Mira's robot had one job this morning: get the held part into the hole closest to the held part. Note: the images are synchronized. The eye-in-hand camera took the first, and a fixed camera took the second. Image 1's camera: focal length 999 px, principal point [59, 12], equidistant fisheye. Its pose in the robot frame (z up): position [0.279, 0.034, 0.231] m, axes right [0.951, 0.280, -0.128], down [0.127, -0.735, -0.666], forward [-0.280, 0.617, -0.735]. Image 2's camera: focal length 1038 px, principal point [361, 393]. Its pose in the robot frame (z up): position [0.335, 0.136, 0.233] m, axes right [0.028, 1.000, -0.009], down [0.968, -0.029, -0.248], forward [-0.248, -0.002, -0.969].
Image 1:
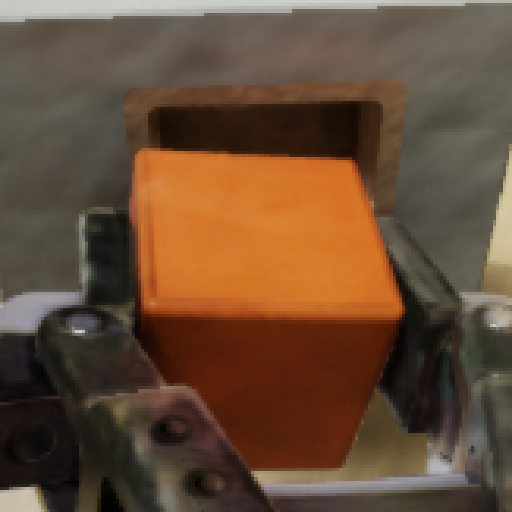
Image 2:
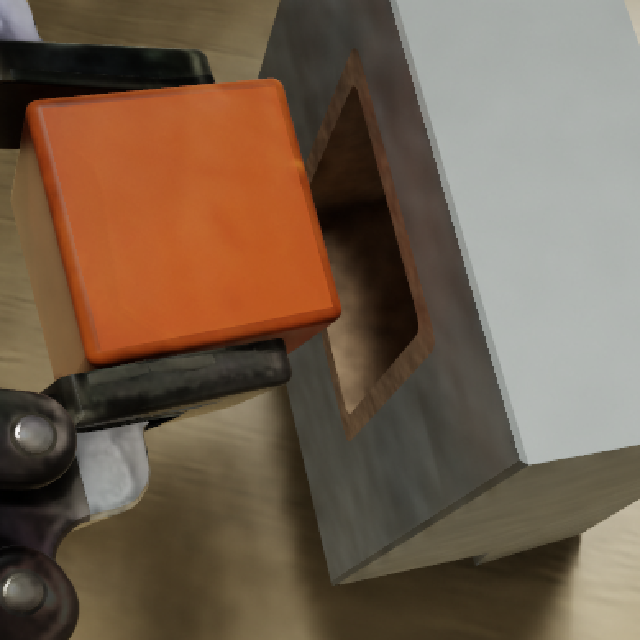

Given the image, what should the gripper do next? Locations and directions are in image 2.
Swing the held part's tail end 3° up in the image and 5° away from the camera, pivoting on its leading end. Turn it 10° counterclockwise, as seen from its tail end. Shift the held part 5.8 mm down in the image and 2.9 mm towards the camera. Then push it straight in.
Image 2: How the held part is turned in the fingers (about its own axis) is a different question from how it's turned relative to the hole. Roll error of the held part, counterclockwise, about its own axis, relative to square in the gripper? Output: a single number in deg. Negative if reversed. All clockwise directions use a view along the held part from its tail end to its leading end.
-1
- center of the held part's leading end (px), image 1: [231, 236]
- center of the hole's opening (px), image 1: [264, 193]
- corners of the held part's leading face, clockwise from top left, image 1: [136, 143], [357, 154], [312, 314], [115, 307]
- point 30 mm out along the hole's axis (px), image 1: [271, 311]
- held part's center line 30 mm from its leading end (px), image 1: [249, 357]
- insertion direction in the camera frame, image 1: [0.12, -0.53, 0.84]
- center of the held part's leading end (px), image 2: [279, 234]
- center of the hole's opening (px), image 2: [350, 261]
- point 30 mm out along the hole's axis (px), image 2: [177, 280]
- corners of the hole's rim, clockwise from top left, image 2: [354, 79], [421, 329], [347, 416], [298, 210]
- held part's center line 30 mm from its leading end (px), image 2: [103, 261]
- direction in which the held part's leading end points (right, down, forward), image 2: [0.90, -0.20, 0.39]
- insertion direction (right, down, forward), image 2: [0.94, -0.14, 0.32]
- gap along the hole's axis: 11.2 mm
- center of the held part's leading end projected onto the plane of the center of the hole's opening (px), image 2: [342, 228]
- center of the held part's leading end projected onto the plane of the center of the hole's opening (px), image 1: [231, 195]
